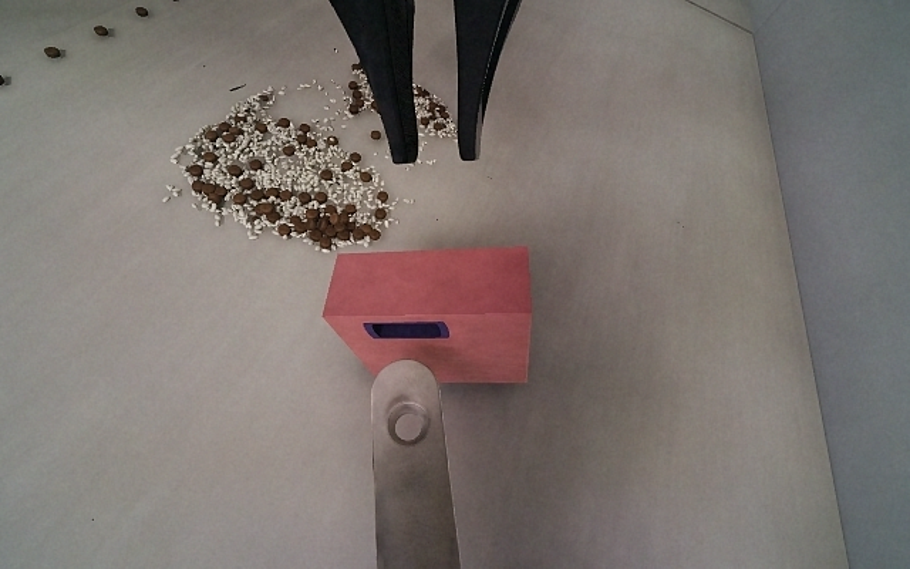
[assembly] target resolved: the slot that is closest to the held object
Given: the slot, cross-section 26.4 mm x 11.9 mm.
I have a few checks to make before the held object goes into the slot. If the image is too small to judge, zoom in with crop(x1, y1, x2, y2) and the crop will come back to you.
crop(210, 169, 610, 569)
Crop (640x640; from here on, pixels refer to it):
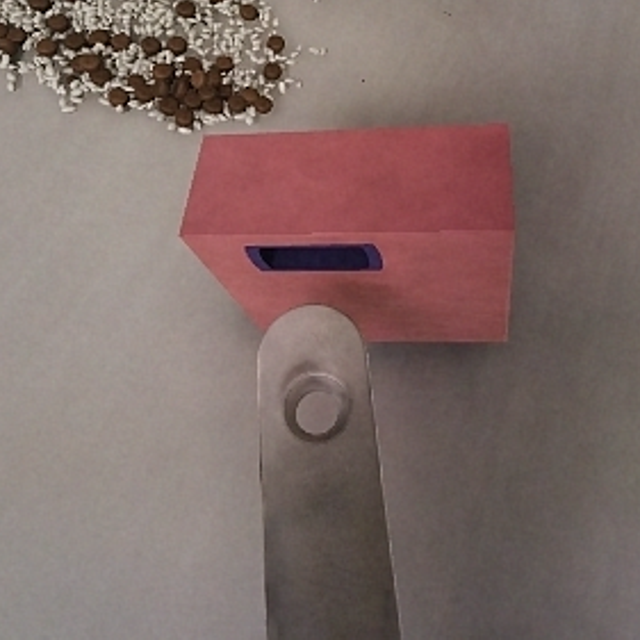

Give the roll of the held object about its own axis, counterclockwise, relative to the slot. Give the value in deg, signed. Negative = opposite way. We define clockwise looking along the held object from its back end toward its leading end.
-11

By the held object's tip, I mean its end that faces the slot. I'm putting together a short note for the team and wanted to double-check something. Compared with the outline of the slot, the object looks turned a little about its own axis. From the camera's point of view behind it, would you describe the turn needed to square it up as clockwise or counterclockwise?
Counterclockwise

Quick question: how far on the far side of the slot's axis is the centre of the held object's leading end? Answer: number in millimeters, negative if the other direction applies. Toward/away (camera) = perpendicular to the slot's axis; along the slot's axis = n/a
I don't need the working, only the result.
-0.1

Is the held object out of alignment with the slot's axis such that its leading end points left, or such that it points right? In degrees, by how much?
11 degrees left

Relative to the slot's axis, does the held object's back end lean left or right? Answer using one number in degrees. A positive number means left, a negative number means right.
-11

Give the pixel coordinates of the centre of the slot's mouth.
(314, 258)

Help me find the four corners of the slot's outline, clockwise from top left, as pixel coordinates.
(255, 248), (364, 246), (372, 268), (269, 269)

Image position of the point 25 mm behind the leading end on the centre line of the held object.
(317, 419)

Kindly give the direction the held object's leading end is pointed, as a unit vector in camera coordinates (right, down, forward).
[-0.14, -0.84, 0.52]

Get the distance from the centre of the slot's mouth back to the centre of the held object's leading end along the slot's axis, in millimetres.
12.9

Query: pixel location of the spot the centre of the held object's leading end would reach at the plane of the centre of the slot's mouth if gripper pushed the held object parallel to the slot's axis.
(315, 258)
